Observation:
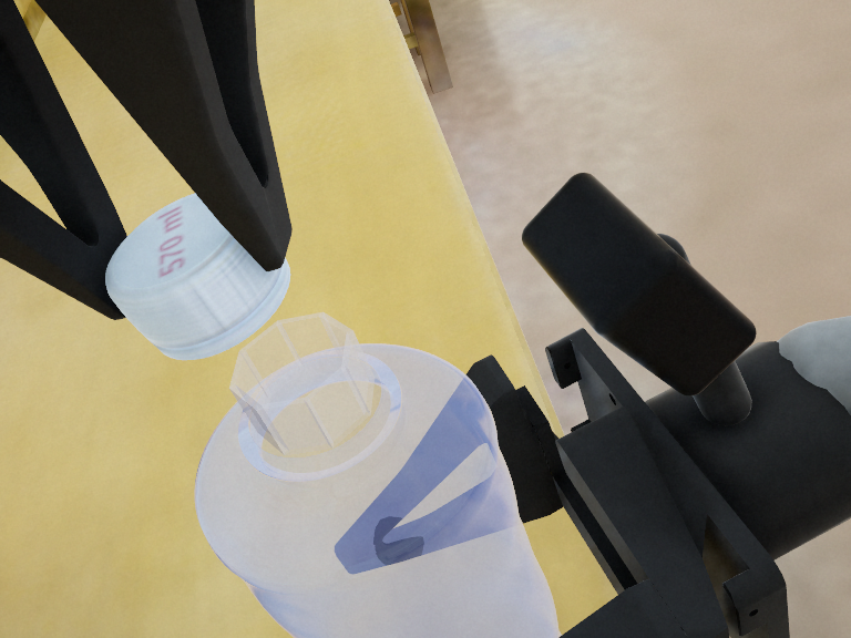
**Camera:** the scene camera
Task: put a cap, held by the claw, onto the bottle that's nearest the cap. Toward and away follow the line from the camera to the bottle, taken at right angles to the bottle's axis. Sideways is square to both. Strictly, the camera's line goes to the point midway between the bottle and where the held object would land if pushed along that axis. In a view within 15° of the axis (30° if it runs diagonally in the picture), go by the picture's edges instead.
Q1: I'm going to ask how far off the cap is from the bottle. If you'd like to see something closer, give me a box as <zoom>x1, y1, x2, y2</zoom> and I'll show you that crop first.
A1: <zoom>70, 120, 470, 520</zoom>
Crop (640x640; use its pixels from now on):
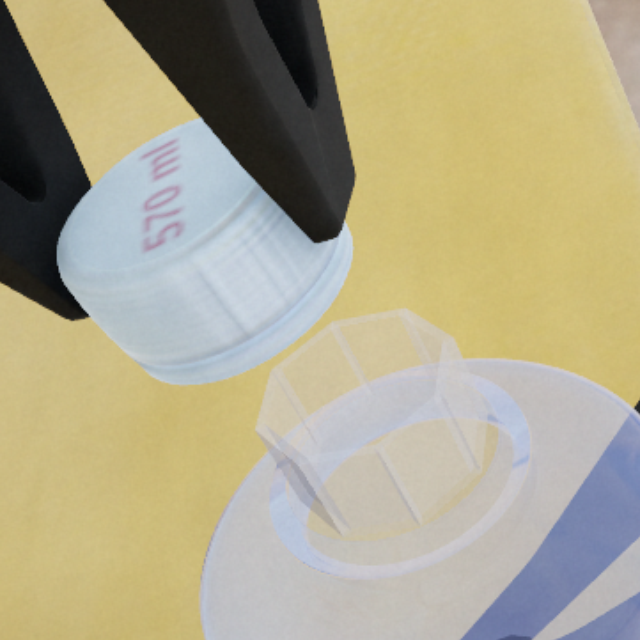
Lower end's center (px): (245, 294)
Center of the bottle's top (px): (354, 382)
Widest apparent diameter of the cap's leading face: 249 px
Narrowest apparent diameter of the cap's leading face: 130 px
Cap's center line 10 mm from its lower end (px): (204, 240)
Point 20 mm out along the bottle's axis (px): (292, 269)
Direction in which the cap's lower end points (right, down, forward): [0.37, 0.68, 0.64]

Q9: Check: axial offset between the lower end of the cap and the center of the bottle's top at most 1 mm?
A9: No
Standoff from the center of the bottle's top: 10 mm
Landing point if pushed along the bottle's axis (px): (277, 348)
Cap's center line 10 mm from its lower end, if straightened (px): (212, 237)
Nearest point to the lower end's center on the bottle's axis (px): (323, 327)

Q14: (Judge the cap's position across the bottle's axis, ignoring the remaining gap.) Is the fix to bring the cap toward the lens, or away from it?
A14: Toward the lens, 14 mm.

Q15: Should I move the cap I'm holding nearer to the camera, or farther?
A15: I should move it nearer.

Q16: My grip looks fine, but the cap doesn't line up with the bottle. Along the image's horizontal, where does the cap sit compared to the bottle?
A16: To the left of it.

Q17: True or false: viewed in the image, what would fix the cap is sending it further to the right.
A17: True

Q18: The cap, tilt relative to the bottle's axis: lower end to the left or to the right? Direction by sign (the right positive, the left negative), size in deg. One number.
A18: 5.4

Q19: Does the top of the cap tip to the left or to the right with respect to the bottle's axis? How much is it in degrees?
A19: Left, 5.4°
